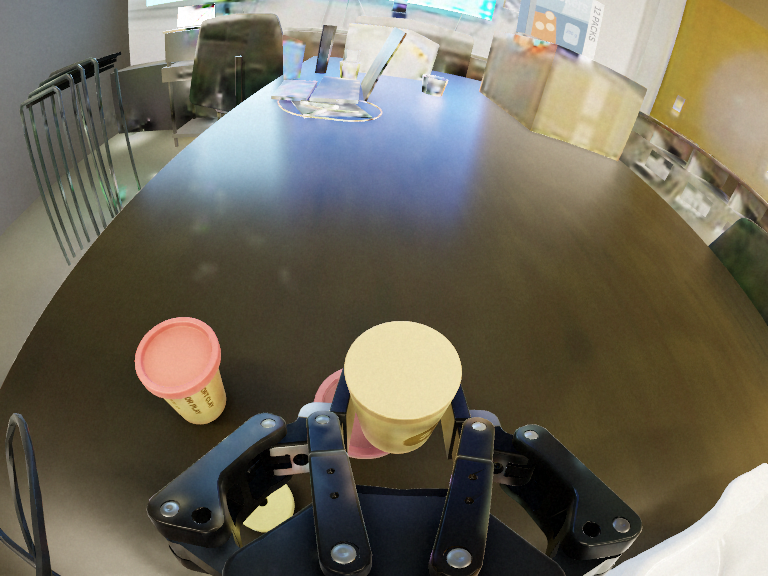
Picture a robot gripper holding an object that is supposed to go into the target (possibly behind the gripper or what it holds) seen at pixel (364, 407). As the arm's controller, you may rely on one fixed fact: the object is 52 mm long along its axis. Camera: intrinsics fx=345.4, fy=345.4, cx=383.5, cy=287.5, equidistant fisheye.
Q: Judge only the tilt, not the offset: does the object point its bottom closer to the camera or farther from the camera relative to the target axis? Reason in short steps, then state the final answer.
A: Bottom at (397, 420)
50 mm back along its center line: (403, 368)
If it were straight, that would be at (419, 369)
The difference has a component of 4.1 px closer to the camera
At about 2.07 px/mm, that's 4.1 / 2.07 = 2.0 mm
Its top leans asin(2.0 / 50) = 2° that way, so its bottom points farther from the camera
Answer: Farther
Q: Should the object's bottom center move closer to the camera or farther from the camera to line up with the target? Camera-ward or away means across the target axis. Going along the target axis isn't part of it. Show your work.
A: Bottom at (397, 420), target at (364, 407)
Gap along the axis ≈ 4.3 mm
Pushed straight in, it lands at (395, 423)
Its miss has a component of 5.5 px closer to the camera
Scale that way ≈ 1.68 px/mm
Offset = 5.5 / 1.68 = 3.3 mm
Answer: Farther
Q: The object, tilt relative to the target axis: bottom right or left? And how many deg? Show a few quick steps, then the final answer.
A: Bottom at (397, 420)
50 mm back along its center line: (403, 368)
If it were straight, that would be at (419, 369)
The difference has a component of 16.2 px left
At about 2.53 px/mm, that's 16.2 / 2.53 = 6.4 mm
Its top leans asin(6.4 / 50) = 7° that way, so its bottom points right
Answer: Right, 7°
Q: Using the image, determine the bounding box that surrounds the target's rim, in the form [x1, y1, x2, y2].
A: [321, 371, 407, 447]
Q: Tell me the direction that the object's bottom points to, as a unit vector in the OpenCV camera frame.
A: [-0.02, 0.72, 0.70]
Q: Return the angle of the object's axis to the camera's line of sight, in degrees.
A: 24°
